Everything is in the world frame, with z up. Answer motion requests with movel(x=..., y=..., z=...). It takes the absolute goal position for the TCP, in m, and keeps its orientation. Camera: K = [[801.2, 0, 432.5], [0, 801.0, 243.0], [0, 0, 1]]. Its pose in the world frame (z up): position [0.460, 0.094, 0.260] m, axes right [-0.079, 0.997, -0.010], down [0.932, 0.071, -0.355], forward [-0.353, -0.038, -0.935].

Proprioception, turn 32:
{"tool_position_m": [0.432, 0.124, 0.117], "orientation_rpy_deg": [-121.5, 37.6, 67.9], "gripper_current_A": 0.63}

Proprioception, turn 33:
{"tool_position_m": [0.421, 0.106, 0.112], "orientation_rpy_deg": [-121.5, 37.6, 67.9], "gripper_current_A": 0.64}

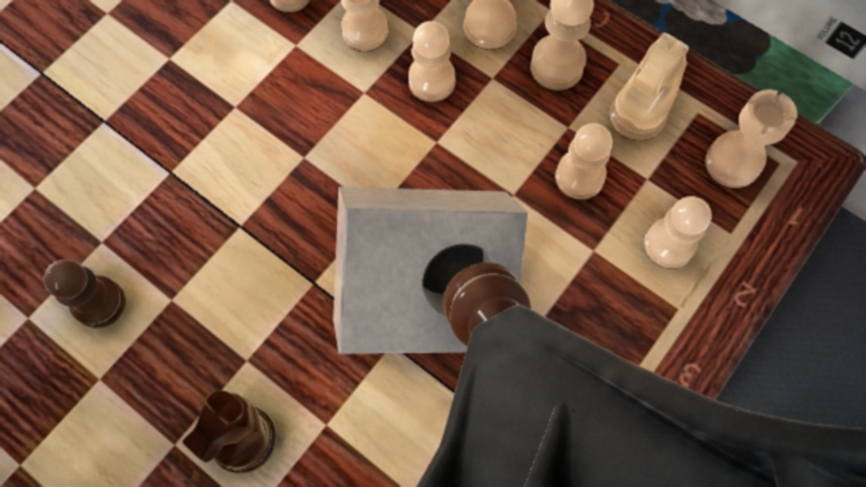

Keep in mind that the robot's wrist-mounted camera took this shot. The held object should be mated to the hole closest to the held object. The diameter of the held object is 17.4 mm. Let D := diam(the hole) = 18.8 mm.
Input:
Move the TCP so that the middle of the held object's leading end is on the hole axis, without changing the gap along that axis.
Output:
movel(x=0.424, y=0.106, z=0.110)
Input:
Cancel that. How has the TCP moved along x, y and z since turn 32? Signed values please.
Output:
[-0.011, -0.018, -0.005]
